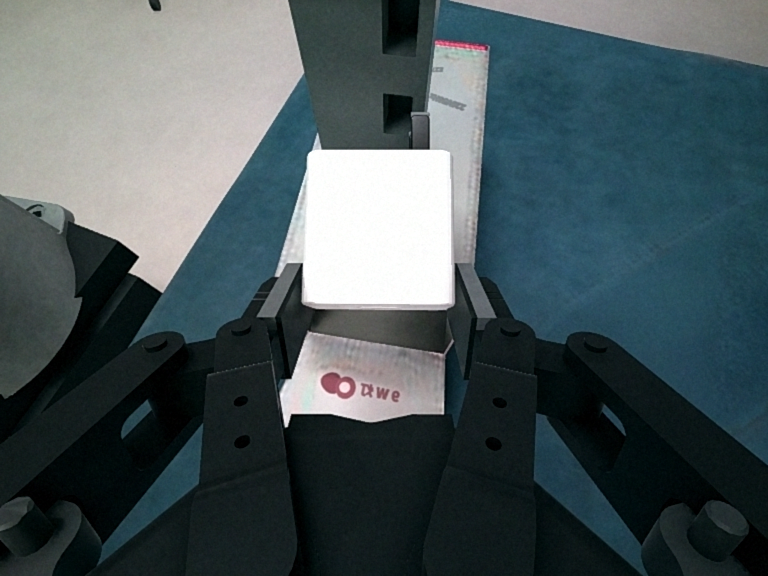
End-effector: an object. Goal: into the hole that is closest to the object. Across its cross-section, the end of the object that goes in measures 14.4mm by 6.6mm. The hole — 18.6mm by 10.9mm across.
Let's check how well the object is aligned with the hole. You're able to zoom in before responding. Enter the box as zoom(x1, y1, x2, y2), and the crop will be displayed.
zoom(320, 60, 520, 260)
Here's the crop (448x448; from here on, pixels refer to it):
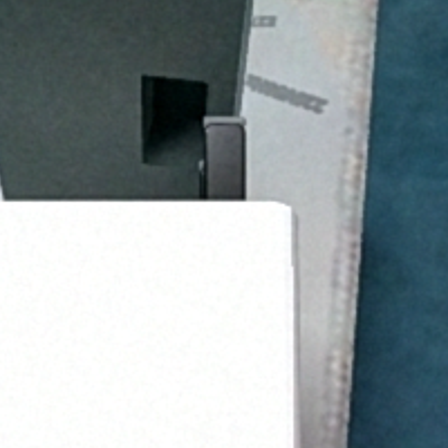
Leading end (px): (221, 140)
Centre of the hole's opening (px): (173, 125)
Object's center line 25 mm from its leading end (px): (221, 285)
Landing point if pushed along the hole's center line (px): (224, 125)

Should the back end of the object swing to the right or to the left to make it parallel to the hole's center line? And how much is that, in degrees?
10° left

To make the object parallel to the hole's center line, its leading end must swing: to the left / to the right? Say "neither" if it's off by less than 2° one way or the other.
Right

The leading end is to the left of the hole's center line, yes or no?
No

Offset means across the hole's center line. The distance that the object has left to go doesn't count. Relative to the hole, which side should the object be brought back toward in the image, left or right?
Left

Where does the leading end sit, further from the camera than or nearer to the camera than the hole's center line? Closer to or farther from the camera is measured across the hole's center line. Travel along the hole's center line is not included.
Nearer

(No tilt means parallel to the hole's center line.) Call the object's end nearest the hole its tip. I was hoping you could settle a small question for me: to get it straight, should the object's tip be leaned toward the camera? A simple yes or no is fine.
No

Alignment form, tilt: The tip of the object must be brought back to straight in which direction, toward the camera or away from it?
The tip must be brought back 15° away from the camera.
